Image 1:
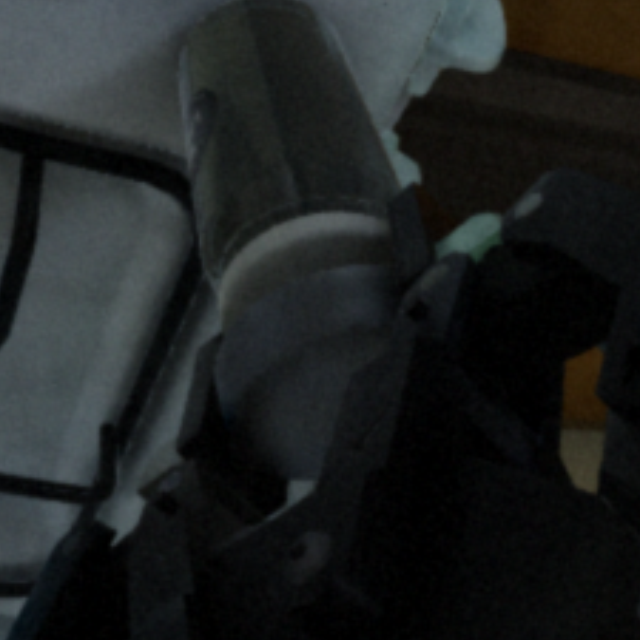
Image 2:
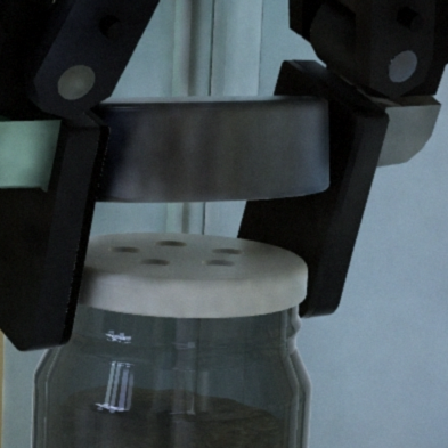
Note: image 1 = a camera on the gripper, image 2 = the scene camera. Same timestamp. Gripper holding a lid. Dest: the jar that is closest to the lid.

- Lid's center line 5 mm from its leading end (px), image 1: x=342, y=371

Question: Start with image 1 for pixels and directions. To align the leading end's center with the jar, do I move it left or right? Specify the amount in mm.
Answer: 1 mm right
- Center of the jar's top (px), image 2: x=179, y=253
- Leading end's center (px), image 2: x=185, y=191
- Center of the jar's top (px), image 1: x=327, y=312

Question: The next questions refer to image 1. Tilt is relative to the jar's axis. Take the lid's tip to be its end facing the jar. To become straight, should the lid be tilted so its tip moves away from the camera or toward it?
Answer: It should be tilted so its tip moves away from the camera.

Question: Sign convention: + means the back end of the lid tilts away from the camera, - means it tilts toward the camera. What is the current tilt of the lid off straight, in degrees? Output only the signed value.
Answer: +5
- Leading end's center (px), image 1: x=334, y=350
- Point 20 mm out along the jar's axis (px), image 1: x=349, y=392
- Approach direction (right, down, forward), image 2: [-0.05, 0.98, 0.18]
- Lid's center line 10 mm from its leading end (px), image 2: x=184, y=125
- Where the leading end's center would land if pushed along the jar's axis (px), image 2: x=182, y=253
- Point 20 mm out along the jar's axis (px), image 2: x=184, y=122
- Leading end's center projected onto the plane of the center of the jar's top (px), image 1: x=324, y=313
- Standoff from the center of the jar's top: 10 mm

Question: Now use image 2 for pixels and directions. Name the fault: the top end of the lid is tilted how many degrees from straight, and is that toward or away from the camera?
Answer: 5 degrees away from the camera
